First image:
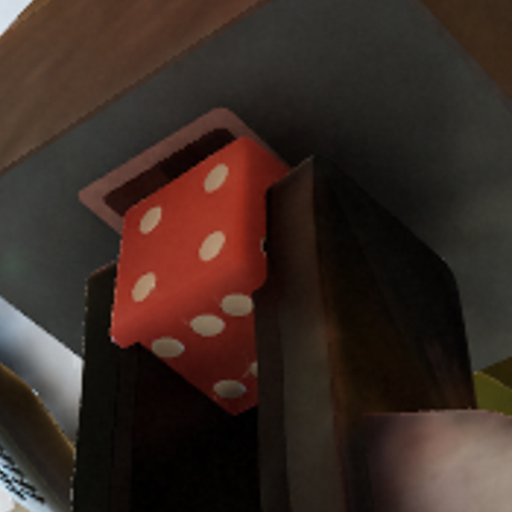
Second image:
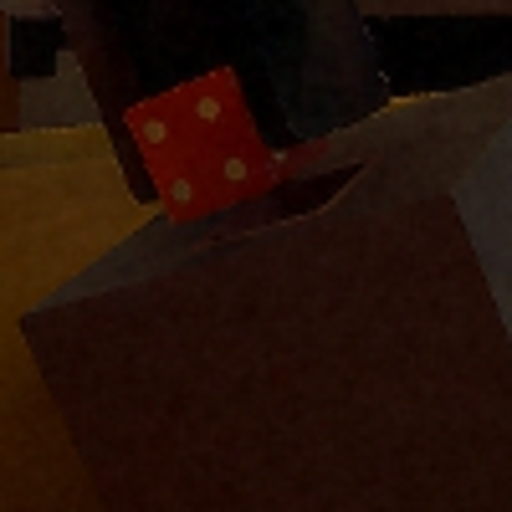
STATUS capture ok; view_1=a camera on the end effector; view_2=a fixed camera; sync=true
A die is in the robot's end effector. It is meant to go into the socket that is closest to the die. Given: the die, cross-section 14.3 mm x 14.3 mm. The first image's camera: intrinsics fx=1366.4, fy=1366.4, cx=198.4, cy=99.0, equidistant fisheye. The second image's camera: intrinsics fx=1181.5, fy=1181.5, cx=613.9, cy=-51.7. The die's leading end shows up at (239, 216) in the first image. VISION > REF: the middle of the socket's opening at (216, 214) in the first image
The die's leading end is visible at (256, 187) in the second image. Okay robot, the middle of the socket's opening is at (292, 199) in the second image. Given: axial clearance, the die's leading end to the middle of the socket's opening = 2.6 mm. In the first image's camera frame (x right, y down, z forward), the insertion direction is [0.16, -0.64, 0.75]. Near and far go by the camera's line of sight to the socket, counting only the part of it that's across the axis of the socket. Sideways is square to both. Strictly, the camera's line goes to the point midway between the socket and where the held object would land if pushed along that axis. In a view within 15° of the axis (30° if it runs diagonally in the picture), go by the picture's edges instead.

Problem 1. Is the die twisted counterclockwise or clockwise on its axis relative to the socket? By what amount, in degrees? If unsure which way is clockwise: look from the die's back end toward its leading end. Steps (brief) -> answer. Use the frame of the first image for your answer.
Across its leading end, its midline runs from (179, 253) to (303, 177)
Matched to the socket, that would run from (179, 253) to (304, 177)
So it's rolled about 0°
Answer: 0 deg

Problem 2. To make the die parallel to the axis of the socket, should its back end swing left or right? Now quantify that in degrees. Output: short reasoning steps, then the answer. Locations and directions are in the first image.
Leading end at (239, 216)
10 mm back along its center line: (236, 306)
If it were straight, that would be at (222, 304)
The difference has a component of 13.3 px right
At about 12.52 px/mm, that's 13.3 / 12.52 = 1.1 mm
Its back end leans asin(1.1 / 10) = 6° that way, so its leading end points left
Answer: Left, 6 deg

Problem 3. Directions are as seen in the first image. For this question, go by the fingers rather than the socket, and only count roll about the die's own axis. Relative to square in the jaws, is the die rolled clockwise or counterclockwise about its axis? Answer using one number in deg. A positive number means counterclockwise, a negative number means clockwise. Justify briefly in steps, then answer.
Across its leading end, its midline runs from (179, 253) to (303, 177)
Square in the fingers, that would run from (175, 250) to (307, 180)
So it's rolled about 4° counterclockwise
Answer: 4

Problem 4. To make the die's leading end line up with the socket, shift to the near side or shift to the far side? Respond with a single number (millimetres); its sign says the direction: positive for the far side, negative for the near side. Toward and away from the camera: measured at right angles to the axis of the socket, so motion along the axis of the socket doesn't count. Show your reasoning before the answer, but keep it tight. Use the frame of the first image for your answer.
The first image: leading end at (239, 216), socket at (216, 214)
The second image: leading end at (256, 187), socket at (292, 199)
Let g be the gap along the axis, d the offset away from the first image's camera, and s the offset to the right in the first image
s ≈ 2.0 mm
In the first image it looks -0.2 mm out along the axis: 0.72 g + 0.7 d - 0.01 s = -0.2
In the second image it looks -3.2 mm across the axis (right is positive): 0.99 d - 0.11 s = -3.2
Solving: g = 2.7 mm, d = -3.0 mm
Answer: 3.0
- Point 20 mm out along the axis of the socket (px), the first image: (179, 393)
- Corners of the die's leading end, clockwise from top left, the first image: (121, 210), (245, 128), (358, 222), (234, 293)
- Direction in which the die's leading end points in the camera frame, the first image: [0.05, -0.66, 0.75]
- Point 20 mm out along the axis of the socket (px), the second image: (225, 40)
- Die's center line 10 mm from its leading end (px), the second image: (221, 109)
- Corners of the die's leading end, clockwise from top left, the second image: (171, 229), (238, 187), (335, 149), (276, 188)
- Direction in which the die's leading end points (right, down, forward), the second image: [0.39, 0.92, 0.03]
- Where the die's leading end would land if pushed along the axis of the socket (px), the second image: (264, 208)
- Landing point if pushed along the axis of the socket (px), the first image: (243, 194)
